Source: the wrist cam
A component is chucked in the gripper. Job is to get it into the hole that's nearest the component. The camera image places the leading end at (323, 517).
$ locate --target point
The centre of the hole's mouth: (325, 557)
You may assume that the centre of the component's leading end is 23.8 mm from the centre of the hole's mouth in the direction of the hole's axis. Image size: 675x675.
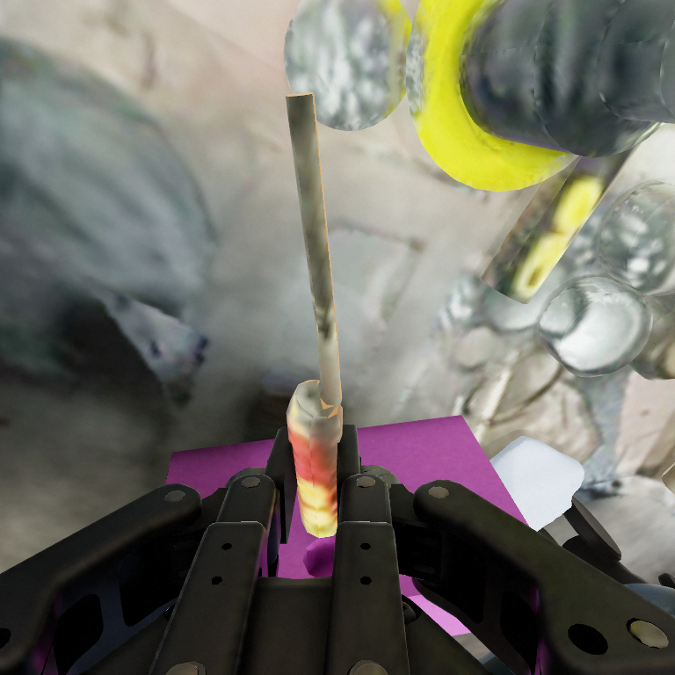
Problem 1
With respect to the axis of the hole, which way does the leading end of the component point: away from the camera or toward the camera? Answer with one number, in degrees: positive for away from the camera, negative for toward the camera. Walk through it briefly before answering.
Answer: Leading end at (323, 517)
50 mm back along its center line: (315, 439)
If it were straight, that would be at (316, 423)
The difference has a component of 14.1 px toward the camera
At about 1.94 px/mm, that's 14.1 / 1.94 = 7.3 mm
Its back end leans asin(7.3 / 50) = 8° that way, so its leading end points away from the camera
Final answer: 8
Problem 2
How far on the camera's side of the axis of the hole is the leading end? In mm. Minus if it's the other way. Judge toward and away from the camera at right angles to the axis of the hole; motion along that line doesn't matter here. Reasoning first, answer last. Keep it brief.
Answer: Leading end at (323, 517), hole at (325, 557)
Gap along the axis ≈ 23.8 mm
Pushed straight in, it lands at (325, 553)
Its miss has a component of 4.4 px away from the camera
Scale that way ≈ 2.1 px/mm
Offset = 4.4 / 2.1 = 2.1 mm
Final answer: -2.1
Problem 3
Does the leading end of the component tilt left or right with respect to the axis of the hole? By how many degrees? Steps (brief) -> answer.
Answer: Leading end at (323, 517)
50 mm back along its center line: (315, 439)
If it were straight, that would be at (316, 423)
The difference has a component of 2.5 px left
At about 2.87 px/mm, that's 2.5 / 2.87 = 0.9 mm
Its back end leans asin(0.9 / 50) = 1° that way, so its leading end points right
Final answer: right, 1°
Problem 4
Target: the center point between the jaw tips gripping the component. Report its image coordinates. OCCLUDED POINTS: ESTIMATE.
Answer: (318, 451)
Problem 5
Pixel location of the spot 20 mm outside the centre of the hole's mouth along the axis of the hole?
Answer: (323, 527)
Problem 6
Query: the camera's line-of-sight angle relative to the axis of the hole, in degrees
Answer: 34°
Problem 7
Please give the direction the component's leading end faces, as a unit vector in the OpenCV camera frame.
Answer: [0.04, 0.78, 0.62]
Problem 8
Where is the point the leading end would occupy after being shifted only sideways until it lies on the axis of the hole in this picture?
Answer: (323, 521)
